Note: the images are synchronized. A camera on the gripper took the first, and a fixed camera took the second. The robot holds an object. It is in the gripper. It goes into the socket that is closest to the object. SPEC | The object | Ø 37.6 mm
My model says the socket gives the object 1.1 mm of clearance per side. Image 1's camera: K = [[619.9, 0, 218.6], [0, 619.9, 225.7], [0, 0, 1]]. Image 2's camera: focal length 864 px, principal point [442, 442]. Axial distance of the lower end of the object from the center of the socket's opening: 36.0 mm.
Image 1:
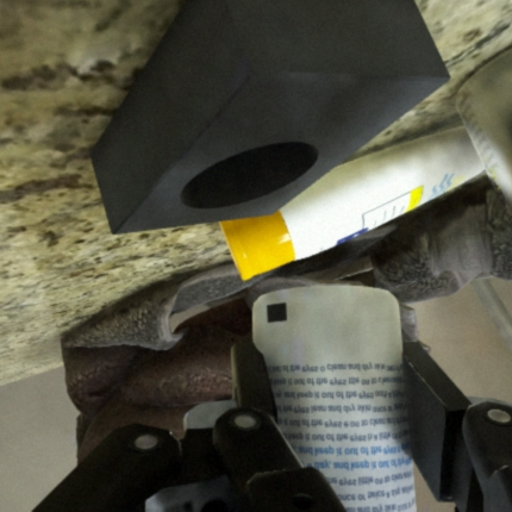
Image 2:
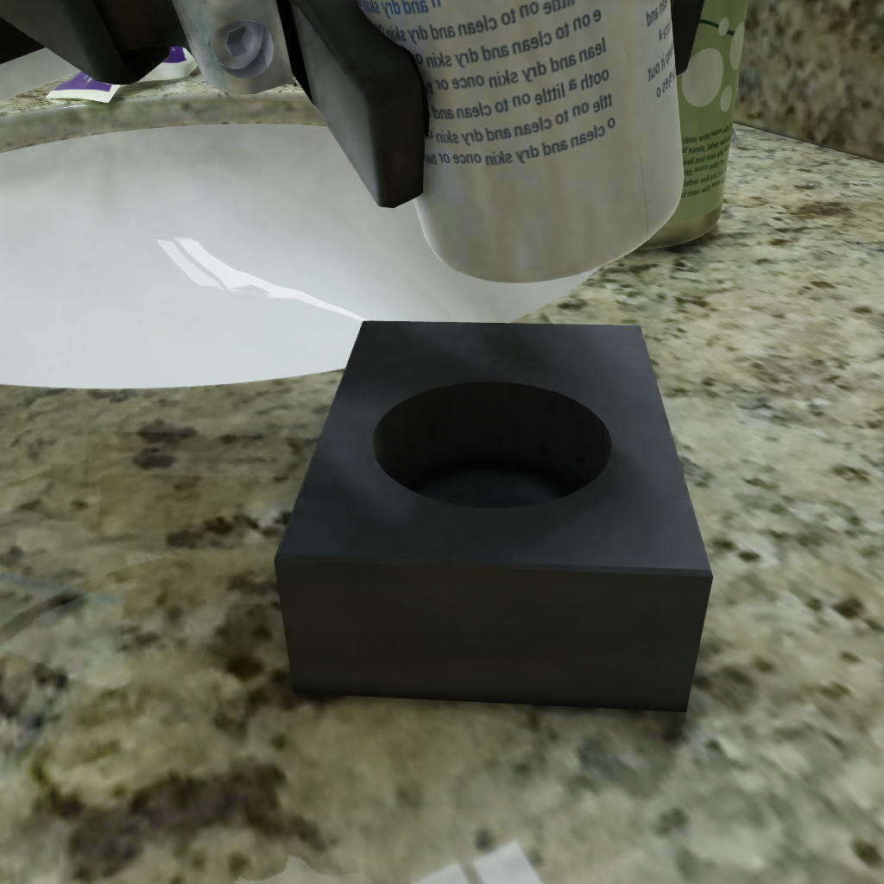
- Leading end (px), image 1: [323, 294]
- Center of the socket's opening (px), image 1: [249, 178]
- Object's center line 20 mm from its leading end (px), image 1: [327, 372]
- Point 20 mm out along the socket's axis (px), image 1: [273, 245]
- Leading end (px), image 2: [553, 221]
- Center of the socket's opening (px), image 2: [491, 437]
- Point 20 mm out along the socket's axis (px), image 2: [493, 327]
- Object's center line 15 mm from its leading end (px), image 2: [534, 123]
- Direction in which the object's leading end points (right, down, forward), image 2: [0.25, 0.73, 0.64]
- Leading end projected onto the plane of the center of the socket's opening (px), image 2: [542, 431]
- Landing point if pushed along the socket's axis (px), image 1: [278, 172]
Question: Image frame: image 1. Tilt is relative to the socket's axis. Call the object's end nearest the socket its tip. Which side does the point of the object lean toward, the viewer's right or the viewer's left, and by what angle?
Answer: The viewer's right, 17°
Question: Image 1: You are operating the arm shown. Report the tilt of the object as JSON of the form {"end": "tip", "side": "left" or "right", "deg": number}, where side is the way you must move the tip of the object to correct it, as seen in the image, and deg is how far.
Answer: {"end": "tip", "side": "left", "deg": 17}
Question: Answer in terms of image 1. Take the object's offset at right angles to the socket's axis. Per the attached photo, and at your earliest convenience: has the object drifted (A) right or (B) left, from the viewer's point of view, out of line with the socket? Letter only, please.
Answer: A
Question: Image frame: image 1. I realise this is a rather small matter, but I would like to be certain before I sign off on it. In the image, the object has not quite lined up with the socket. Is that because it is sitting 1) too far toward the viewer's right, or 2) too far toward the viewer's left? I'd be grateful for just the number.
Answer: 1
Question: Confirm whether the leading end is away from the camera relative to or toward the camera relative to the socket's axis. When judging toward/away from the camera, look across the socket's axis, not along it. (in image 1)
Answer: Away
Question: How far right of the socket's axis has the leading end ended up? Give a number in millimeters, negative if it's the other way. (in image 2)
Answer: 8.5
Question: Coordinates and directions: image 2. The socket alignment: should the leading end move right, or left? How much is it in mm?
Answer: 8.5 mm left
